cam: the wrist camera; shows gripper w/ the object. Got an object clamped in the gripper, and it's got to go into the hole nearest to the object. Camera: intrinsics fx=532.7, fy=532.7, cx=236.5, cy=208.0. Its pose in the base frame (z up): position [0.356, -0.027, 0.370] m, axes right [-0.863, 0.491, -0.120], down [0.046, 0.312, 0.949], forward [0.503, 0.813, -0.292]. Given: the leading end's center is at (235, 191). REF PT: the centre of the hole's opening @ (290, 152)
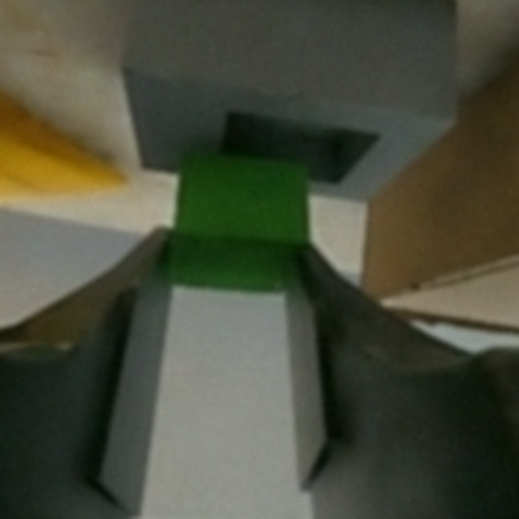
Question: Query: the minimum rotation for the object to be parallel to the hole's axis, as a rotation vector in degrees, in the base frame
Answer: [-10, 12, 0]
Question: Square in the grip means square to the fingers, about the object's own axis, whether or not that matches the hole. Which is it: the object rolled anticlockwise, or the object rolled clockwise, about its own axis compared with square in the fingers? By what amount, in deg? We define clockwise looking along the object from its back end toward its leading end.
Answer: Clockwise, 8.9°
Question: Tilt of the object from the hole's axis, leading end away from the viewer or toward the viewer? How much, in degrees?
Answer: Away, 14.1°
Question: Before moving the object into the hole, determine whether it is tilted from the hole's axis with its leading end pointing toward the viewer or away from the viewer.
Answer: Away
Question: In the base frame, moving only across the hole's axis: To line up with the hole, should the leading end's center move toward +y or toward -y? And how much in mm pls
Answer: -y, 8.0 mm
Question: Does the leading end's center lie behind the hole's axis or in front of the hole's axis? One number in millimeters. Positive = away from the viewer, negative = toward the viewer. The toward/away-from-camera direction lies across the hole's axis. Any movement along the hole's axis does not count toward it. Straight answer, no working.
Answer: 16.4
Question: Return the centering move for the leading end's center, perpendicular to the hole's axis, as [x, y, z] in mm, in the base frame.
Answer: [-19.2, -8.0, 0.0]
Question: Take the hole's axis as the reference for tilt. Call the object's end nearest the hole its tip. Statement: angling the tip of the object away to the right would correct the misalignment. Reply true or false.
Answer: true
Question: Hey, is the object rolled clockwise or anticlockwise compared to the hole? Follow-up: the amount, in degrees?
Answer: Clockwise, 2.2°
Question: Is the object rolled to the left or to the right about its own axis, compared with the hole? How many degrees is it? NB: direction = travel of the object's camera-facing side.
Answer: Right, 2.2°
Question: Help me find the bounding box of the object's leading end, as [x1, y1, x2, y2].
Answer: [173, 149, 307, 225]
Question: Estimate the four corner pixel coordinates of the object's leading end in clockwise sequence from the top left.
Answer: (181, 149), (307, 164), (279, 225), (173, 214)
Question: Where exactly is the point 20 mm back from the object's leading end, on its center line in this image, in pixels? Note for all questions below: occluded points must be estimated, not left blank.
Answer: (233, 258)
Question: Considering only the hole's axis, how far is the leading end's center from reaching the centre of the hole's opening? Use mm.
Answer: 5.9 mm
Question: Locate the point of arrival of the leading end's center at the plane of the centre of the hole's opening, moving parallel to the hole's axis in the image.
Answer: (238, 171)
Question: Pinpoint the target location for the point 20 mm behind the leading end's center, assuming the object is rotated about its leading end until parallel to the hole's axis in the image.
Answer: (226, 263)
